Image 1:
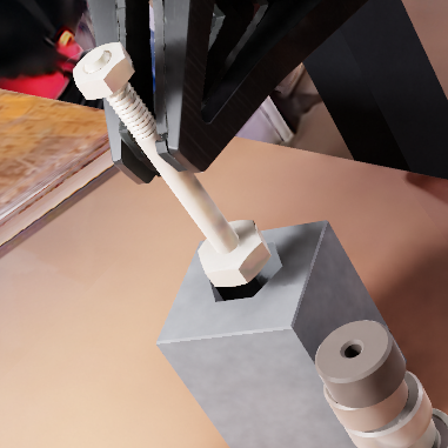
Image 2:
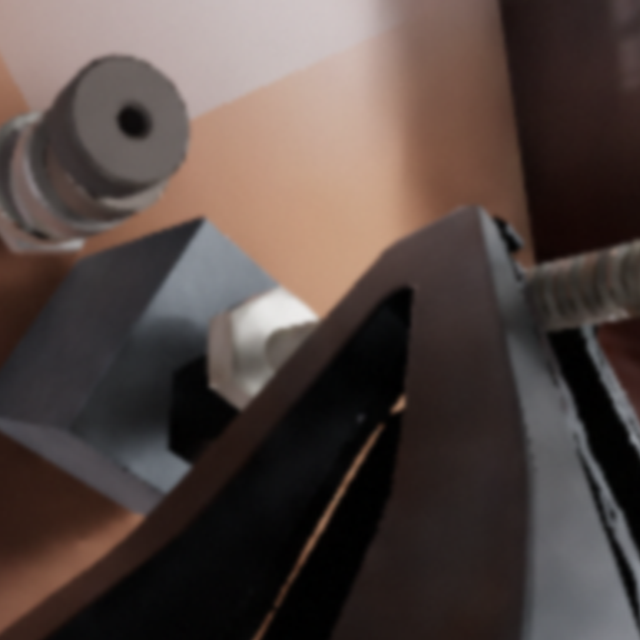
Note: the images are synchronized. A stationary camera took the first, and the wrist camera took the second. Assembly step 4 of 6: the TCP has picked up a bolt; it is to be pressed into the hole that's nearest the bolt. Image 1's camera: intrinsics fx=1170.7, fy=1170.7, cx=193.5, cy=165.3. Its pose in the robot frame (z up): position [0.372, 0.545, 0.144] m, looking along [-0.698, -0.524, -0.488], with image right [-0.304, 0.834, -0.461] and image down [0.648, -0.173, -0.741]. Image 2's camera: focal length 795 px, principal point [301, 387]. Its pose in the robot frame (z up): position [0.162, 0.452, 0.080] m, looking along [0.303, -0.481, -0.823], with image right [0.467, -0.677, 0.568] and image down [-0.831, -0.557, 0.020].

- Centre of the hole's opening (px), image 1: [244, 271]
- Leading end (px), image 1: [240, 261]
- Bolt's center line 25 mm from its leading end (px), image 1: [189, 190]
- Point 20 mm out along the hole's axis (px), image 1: [206, 211]
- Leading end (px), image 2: [255, 357]
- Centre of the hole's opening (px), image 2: [229, 412]
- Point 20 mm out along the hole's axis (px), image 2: [311, 420]
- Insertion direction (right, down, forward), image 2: [-0.57, -0.02, 0.82]
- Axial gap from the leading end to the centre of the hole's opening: 8.4 mm
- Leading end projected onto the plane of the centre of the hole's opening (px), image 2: [224, 358]
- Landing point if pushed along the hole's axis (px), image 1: [256, 286]
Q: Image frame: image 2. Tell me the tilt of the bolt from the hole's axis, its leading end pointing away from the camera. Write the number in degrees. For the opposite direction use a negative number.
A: -2.1
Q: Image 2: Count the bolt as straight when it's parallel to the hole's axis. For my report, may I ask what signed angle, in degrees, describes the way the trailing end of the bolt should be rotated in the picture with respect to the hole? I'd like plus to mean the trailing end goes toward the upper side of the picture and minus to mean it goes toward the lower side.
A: -5.9°
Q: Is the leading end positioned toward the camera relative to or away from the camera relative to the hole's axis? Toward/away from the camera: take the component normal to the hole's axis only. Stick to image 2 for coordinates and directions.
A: Toward
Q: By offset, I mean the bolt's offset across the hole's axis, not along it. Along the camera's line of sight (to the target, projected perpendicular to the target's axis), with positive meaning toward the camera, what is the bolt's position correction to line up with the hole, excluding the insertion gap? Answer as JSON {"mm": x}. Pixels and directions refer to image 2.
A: {"mm": -1.1}
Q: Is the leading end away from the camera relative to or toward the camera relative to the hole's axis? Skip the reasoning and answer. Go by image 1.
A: Toward
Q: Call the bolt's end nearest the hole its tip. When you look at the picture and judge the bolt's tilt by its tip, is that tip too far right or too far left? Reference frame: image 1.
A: The tip is too far right.
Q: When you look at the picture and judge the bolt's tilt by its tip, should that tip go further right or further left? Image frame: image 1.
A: The tip should go further left.
